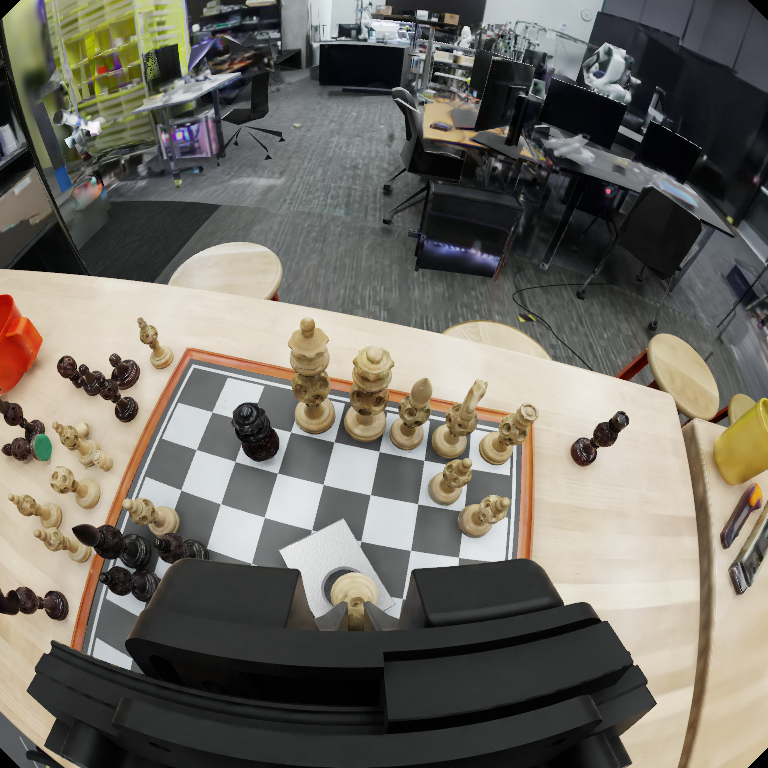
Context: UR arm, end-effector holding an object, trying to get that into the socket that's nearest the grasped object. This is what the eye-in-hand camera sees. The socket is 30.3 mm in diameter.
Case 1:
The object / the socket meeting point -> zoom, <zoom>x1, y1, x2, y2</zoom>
<zoom>300, 540, 430, 670</zoom>
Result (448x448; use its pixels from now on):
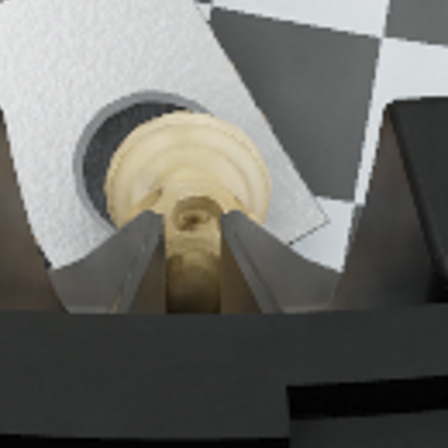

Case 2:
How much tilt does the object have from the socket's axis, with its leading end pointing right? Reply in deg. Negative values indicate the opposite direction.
0

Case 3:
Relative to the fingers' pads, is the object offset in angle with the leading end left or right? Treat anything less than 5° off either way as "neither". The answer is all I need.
neither

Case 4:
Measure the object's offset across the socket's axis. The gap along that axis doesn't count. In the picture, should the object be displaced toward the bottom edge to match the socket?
No

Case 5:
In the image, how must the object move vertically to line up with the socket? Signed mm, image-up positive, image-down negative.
+3.7 mm

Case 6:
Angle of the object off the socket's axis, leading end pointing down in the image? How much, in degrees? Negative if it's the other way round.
-12

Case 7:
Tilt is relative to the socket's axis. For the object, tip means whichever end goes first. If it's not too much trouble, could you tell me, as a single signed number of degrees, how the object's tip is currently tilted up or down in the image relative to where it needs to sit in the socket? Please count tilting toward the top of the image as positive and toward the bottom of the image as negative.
+12°
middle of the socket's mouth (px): (154, 169)
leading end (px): (188, 189)
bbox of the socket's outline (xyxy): [72, 91, 235, 248]
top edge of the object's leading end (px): (189, 111)
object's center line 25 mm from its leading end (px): (189, 222)
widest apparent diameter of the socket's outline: 164 px
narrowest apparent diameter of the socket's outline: 157 px
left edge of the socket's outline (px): (70, 165)
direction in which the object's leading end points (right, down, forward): [-0.09, 0.36, 0.93]

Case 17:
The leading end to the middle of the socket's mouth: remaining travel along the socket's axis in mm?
Can't tell exactly when looking along the axis: roughly 0 to 25 mm. A side view would settle it.
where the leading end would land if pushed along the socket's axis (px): (186, 189)
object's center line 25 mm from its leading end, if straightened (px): (190, 189)
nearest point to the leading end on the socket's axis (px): (153, 168)
